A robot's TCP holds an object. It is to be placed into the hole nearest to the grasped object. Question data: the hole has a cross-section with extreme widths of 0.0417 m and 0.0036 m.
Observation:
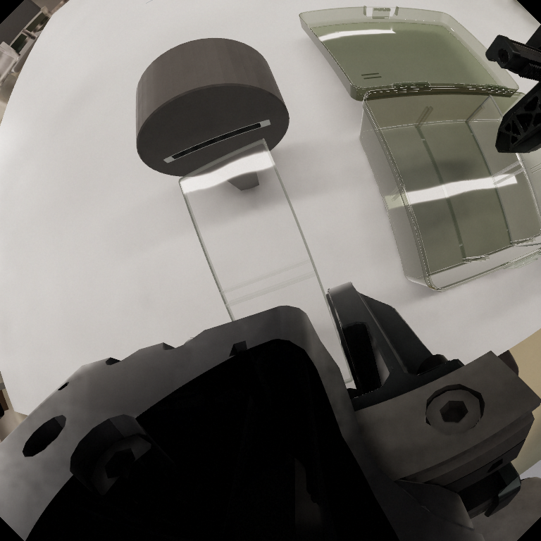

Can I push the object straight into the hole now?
Not yet. Tilt the object's back end 7 deg left and 7 deg closer to the camera, pivoting on its leading end. Shift the object 0.18 cm farther from the camera. Then guide it straight in.
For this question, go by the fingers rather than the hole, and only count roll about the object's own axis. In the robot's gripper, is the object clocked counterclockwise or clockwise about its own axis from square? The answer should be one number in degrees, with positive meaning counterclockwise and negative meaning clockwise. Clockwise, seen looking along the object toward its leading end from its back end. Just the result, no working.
1
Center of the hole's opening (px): (214, 140)
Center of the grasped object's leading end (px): (219, 158)
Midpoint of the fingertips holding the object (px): (283, 317)
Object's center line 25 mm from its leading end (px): (240, 213)
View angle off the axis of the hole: 55 deg
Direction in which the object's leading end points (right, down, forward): [-0.36, -0.93, -0.08]
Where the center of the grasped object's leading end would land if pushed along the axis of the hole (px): (214, 138)
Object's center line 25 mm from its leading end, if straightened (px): (232, 214)
